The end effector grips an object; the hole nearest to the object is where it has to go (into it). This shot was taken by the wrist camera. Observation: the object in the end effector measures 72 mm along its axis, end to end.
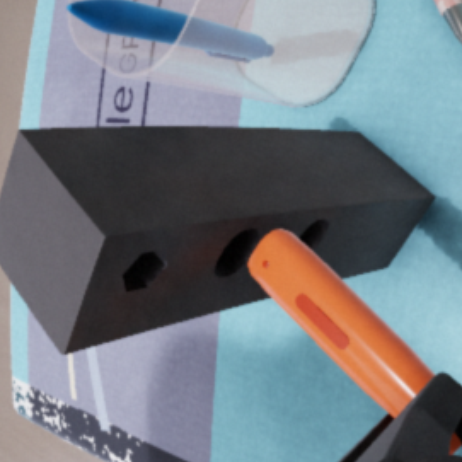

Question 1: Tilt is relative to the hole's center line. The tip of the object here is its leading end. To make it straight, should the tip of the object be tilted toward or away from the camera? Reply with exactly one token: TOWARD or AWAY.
AWAY

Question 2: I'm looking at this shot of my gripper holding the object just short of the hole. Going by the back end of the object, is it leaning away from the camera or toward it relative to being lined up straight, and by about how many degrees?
Away from the camera, 4°

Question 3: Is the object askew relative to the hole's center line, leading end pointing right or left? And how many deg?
0°

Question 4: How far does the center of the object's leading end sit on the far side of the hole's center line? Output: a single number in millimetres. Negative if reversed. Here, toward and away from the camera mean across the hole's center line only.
-3.4

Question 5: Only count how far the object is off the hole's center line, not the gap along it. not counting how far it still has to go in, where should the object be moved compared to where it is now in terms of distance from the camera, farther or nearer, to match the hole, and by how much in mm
farther, 3.4 mm

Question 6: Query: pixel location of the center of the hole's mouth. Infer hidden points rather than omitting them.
(237, 253)

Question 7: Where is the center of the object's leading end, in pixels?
(264, 246)

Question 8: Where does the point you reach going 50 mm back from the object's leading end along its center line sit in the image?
(399, 380)

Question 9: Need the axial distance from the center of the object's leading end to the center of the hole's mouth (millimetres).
6.0 mm

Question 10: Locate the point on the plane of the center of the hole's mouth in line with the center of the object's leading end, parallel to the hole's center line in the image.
(250, 232)

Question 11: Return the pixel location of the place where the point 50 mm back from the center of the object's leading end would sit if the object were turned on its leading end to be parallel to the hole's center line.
(396, 379)
